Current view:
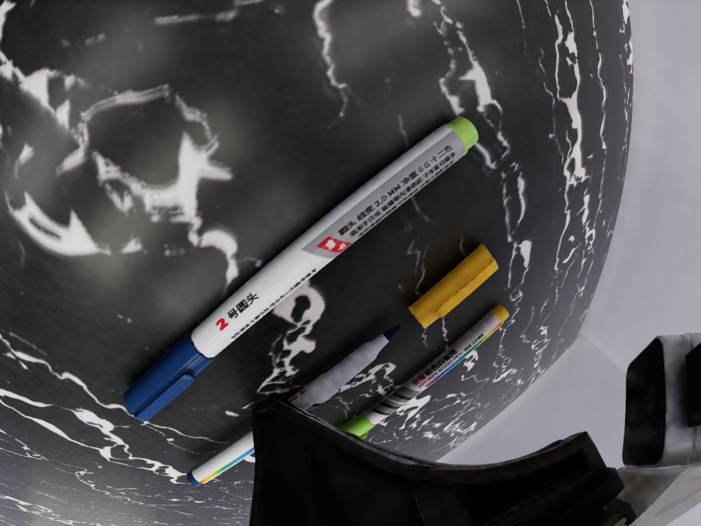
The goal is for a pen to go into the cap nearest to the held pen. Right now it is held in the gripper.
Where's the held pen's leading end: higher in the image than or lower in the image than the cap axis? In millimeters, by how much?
2.0 mm higher

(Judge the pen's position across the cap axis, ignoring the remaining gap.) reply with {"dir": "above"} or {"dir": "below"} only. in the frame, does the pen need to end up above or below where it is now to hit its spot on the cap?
{"dir": "below"}

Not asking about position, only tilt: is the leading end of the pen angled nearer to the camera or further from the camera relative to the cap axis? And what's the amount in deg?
1° further

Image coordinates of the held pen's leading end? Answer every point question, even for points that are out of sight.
(400, 325)

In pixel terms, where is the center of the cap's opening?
(416, 318)

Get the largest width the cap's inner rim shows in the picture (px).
23

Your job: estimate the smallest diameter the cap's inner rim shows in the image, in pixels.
1

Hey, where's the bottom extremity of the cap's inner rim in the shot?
(423, 327)

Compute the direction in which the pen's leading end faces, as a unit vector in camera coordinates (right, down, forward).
[0.76, -0.65, 0.01]

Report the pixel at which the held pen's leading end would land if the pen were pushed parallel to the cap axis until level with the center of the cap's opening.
(413, 314)

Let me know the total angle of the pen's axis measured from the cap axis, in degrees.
3
